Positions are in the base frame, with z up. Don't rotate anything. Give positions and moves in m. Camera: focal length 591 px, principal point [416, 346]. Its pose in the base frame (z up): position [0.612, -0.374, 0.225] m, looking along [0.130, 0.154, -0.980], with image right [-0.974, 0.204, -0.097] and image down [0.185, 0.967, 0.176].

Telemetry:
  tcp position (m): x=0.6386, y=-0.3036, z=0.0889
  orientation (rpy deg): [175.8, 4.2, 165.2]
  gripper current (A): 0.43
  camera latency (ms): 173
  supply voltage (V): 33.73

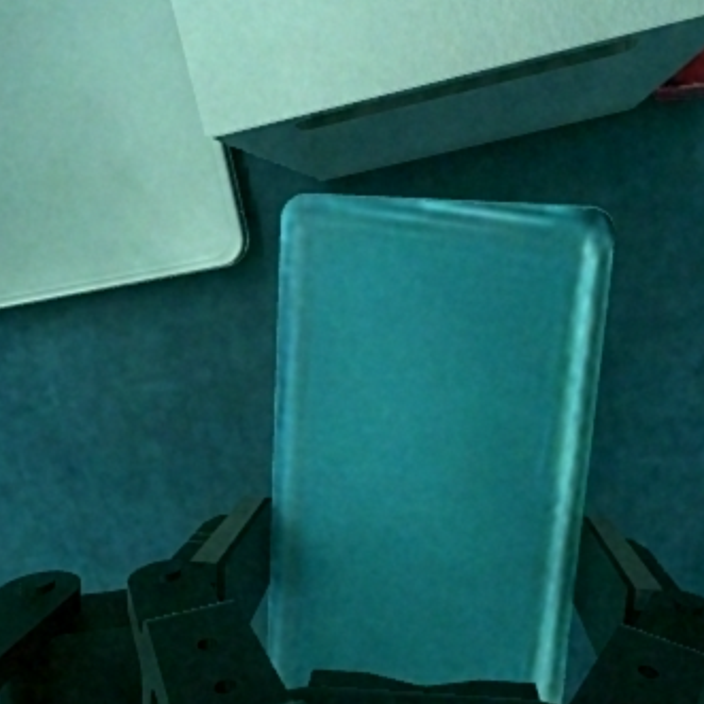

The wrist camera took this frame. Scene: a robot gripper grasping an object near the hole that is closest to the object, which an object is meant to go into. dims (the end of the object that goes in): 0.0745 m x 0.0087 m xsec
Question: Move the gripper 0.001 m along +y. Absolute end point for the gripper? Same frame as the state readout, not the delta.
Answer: x=0.6386, y=-0.3026, z=0.0889
